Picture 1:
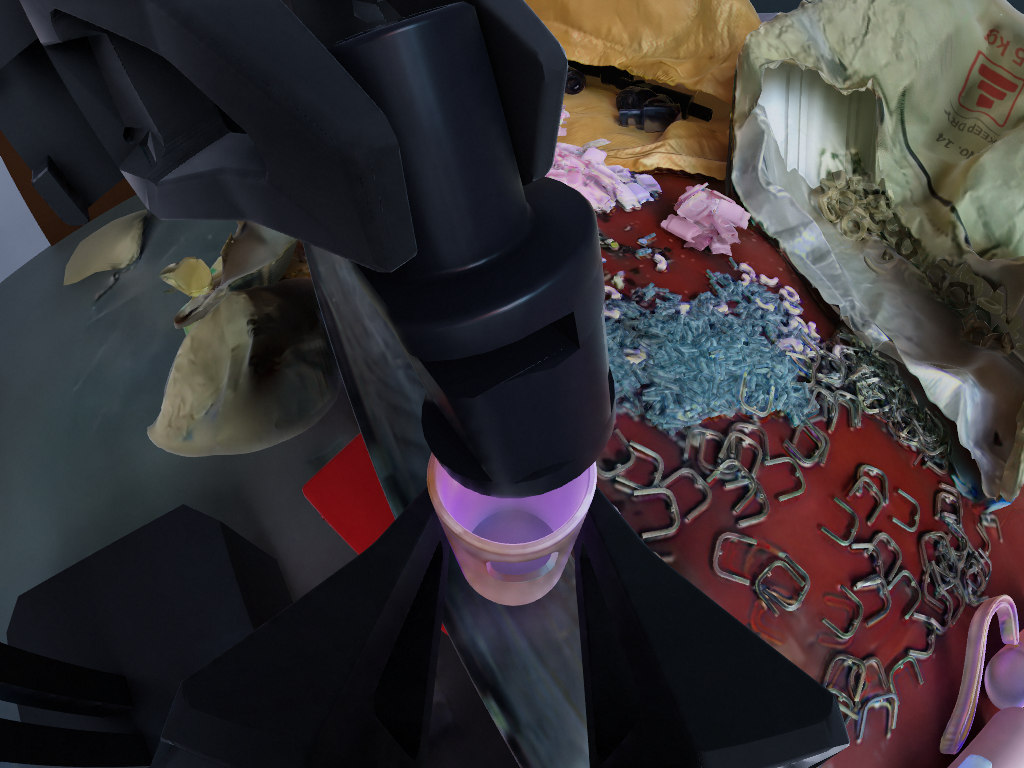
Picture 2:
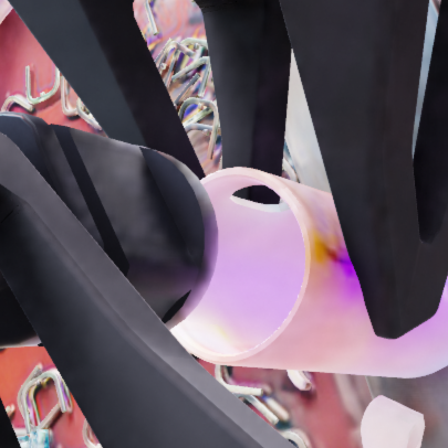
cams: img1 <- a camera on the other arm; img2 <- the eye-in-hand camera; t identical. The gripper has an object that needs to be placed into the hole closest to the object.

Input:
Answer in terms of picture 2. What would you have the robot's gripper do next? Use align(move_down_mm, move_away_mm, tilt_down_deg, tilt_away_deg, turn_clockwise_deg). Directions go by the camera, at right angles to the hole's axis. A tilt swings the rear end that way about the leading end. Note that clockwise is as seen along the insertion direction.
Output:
align(0.5, -1.6, -3, 13, 0)
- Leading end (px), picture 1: [522, 416]
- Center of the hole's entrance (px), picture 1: [512, 469]
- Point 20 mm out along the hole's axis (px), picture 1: [511, 409]
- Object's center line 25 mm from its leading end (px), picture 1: [474, 280]
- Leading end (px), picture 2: [134, 243]
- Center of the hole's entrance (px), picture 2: [224, 264]
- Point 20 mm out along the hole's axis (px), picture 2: [137, 247]
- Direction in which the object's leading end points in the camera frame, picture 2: [0.60, 0.07, 0.79]
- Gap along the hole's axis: 19.1 mm
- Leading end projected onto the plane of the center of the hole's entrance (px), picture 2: [217, 259]
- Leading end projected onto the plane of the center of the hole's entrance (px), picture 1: [520, 472]
